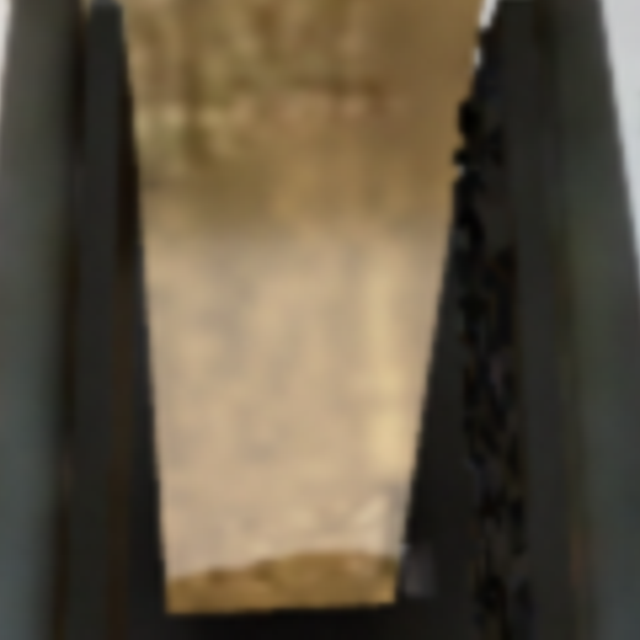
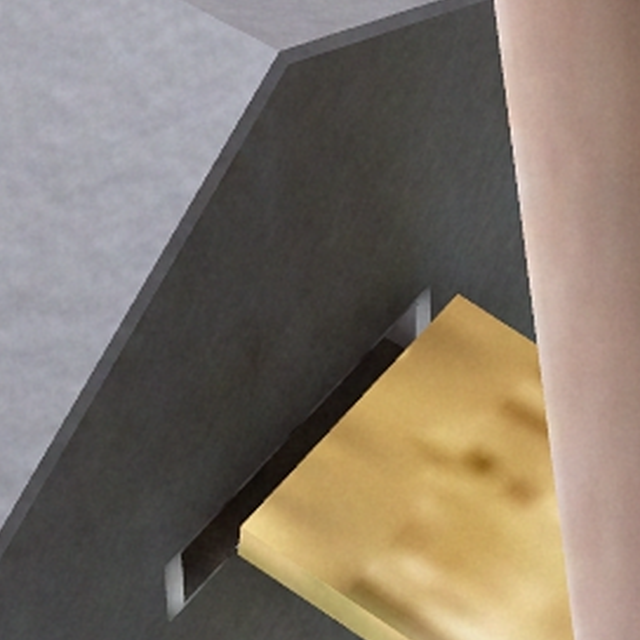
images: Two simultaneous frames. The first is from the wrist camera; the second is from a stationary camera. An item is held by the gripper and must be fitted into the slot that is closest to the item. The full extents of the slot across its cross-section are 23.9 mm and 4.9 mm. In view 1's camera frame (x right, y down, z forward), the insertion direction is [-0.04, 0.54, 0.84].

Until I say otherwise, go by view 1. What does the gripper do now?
Swing the item's back end 7.3° toward the bottom of the picture, pivoting on its leading end. Move the item 0.0018 m to the right and 0.0025 m toward the top of the picture. Then guide it straight in.
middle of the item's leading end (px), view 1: (280, 593)
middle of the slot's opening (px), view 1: (298, 573)
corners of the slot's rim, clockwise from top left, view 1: (178, 552), (416, 544), (419, 594), (178, 602)
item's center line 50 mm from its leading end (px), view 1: (290, 356)
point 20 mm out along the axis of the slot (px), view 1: (303, 517)
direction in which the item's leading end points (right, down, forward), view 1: [-0.04, 0.64, 0.76]
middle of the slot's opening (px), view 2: (301, 451)
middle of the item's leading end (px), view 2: (349, 422)
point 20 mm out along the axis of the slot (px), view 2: (573, 603)
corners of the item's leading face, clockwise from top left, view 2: (458, 293), (453, 322), (237, 553), (241, 526)
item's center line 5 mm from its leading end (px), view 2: (416, 466)
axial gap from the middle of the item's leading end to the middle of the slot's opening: 0.0022 m
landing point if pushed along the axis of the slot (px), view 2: (319, 405)
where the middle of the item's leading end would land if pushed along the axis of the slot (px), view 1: (279, 598)
